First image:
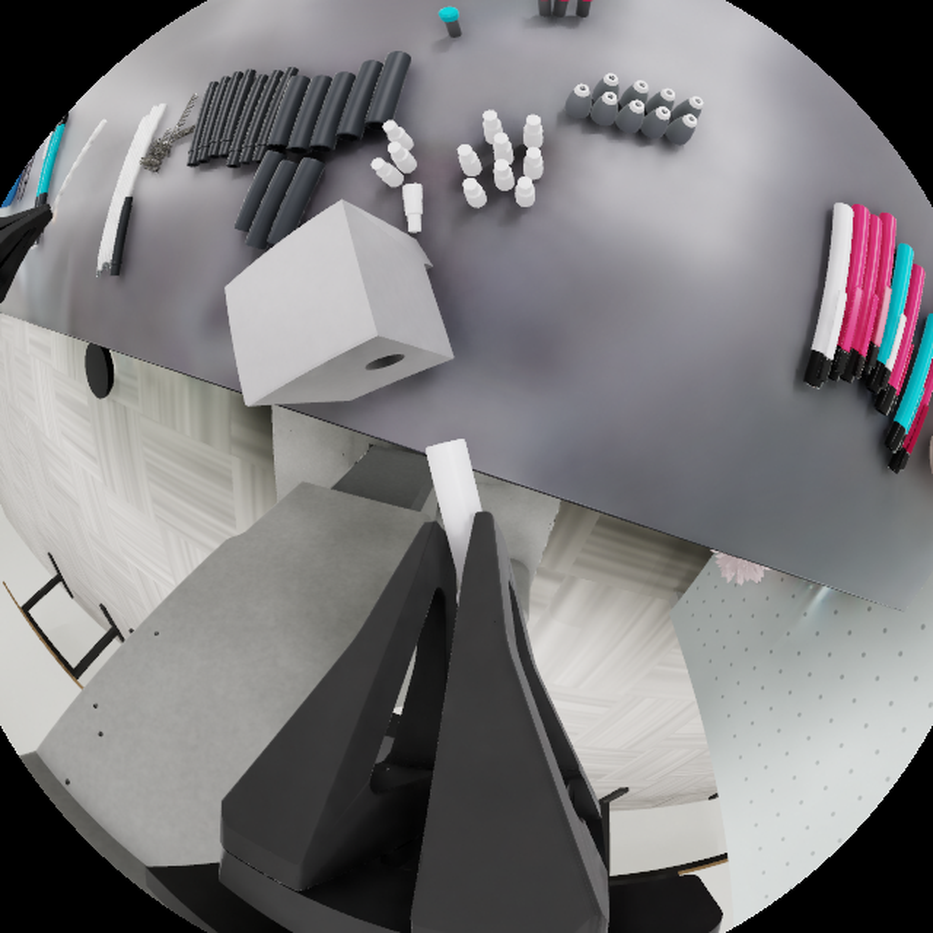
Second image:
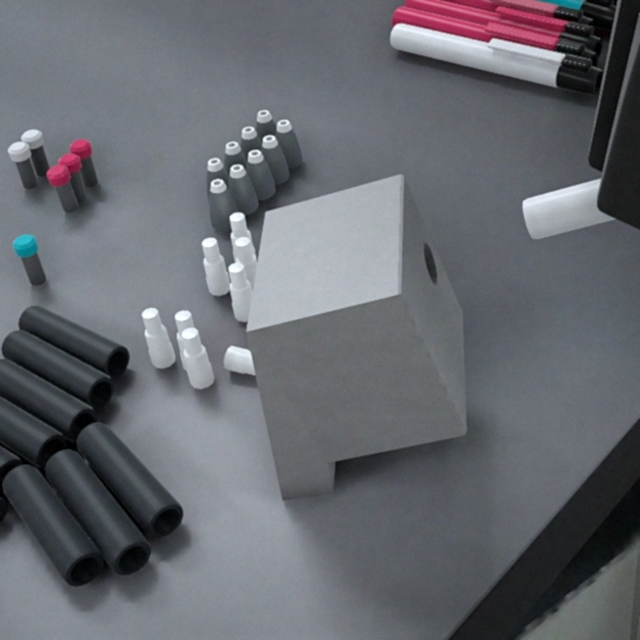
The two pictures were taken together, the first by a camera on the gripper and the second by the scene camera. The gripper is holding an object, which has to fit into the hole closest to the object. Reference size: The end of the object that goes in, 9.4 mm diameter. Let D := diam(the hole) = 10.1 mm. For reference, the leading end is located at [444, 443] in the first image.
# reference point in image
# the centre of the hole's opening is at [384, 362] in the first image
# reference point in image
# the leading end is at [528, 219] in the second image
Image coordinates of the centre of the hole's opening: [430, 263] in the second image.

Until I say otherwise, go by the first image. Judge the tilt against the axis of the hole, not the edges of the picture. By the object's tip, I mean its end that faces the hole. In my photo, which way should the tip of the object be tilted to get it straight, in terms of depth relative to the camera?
Toward the camera

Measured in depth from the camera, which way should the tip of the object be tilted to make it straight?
Toward the camera

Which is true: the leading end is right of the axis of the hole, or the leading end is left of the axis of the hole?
right

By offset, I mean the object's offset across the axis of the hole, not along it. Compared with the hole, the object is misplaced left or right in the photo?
Right

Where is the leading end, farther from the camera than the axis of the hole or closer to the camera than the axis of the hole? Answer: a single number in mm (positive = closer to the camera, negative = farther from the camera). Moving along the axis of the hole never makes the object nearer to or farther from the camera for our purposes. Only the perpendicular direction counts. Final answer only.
2

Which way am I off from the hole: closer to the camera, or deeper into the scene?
Closer to the camera.

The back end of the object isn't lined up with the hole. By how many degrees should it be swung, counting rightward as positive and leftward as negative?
+4°

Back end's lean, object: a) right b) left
b
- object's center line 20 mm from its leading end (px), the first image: [464, 524]
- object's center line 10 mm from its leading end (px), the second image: [571, 208]
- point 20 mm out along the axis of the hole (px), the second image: [515, 242]
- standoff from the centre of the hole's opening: 23 mm
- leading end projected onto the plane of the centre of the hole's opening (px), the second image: [432, 244]
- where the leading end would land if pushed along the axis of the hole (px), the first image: [416, 350]
